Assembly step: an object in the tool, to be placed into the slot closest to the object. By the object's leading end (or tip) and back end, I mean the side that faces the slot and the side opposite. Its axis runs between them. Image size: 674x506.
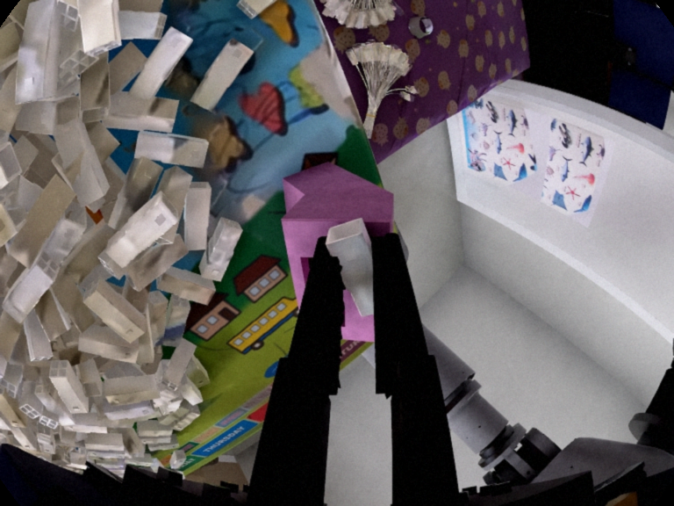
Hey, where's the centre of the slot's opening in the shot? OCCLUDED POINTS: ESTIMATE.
(325, 294)
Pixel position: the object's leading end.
(361, 261)
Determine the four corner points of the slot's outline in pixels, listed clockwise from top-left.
(300, 256), (340, 258), (346, 327), (312, 323)
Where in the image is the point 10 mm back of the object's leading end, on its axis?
(360, 281)
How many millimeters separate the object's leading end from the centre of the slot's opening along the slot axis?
4 mm
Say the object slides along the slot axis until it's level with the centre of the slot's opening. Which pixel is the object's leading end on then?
(362, 254)
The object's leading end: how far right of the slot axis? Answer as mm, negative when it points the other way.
7
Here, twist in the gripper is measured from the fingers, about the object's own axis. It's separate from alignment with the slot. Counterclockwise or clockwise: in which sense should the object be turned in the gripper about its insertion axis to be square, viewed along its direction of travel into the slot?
Clockwise
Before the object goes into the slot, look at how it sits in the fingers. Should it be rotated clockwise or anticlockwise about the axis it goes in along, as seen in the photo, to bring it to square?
It should be rotated clockwise.
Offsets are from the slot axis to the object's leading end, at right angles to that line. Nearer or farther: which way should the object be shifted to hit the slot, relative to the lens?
Farther
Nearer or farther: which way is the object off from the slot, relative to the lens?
Nearer
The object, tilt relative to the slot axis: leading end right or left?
left
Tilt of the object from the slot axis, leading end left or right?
left
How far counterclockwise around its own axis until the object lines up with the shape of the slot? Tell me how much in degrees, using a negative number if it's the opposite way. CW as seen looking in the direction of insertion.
-17
